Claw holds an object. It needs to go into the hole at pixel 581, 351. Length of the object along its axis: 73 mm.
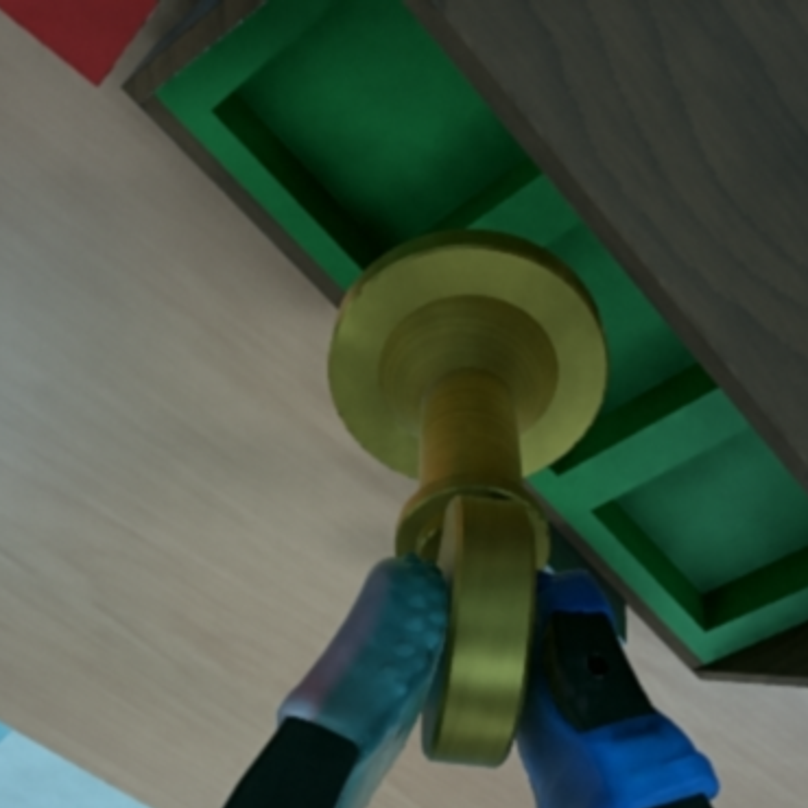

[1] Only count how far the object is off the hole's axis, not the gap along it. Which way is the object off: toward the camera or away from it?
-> Toward the camera, 25.6 mm.
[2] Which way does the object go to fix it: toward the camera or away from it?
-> Away from the camera, 25.6 mm.
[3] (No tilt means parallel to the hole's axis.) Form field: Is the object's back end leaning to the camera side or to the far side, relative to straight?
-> The back end leans 4.4° to the camera side.
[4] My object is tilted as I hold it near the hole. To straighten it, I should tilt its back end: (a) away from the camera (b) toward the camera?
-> a
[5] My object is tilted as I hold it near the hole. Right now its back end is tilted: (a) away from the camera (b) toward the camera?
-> b
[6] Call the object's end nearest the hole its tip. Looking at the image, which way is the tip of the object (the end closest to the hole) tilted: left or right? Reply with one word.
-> left
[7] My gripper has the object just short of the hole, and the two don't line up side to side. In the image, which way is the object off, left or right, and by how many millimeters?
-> Left, 18.4 mm
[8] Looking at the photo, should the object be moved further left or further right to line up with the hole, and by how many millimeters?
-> Further right, 18.4 mm
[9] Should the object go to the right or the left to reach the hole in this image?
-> The right
